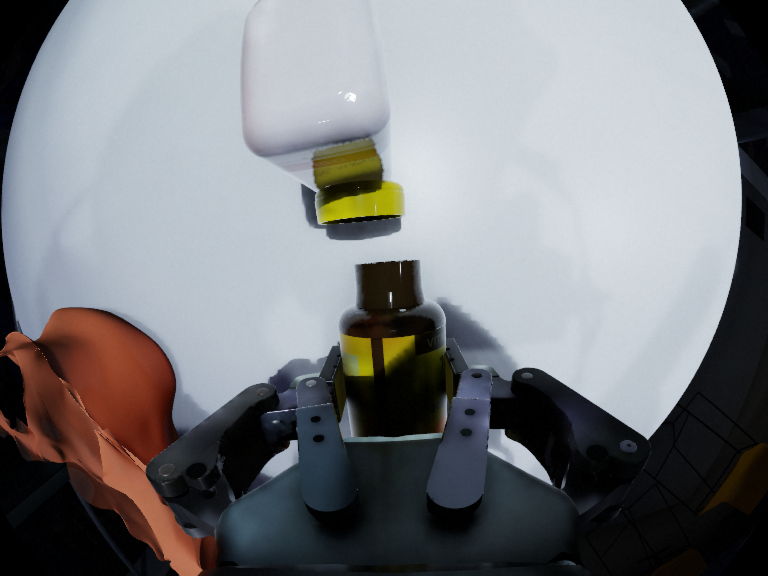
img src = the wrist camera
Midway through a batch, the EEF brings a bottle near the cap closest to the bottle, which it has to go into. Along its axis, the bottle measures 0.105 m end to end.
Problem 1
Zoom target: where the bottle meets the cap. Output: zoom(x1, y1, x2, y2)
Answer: zoom(250, 180, 600, 530)
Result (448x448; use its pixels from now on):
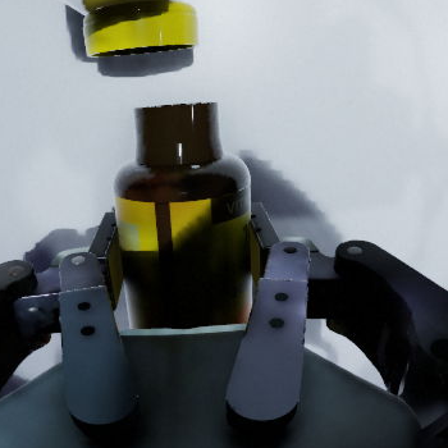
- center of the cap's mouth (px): [143, 50]
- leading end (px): [175, 104]
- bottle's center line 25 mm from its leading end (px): [180, 173]
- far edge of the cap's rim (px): [145, 53]
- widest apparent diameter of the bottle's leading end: 85 px
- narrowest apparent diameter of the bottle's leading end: 2 px
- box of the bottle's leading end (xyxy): [132, 101, 218, 108]
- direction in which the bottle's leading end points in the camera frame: [-0.07, -0.99, -0.10]
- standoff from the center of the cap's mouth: 20.2 mm
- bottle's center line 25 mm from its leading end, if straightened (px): [181, 172]
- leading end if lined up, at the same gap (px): [148, 107]
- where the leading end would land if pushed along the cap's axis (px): [170, 48]

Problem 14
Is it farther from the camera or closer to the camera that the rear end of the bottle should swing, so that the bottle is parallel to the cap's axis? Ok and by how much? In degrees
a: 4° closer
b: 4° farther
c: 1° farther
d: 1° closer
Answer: b

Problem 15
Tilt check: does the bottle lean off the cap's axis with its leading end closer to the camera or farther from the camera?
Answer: farther

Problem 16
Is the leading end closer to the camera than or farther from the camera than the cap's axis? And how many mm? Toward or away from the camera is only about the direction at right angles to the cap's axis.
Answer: Unclear from this view: probably between 12.0 mm closer and 16.0 mm farther. I'd look again from closer, or from another side.
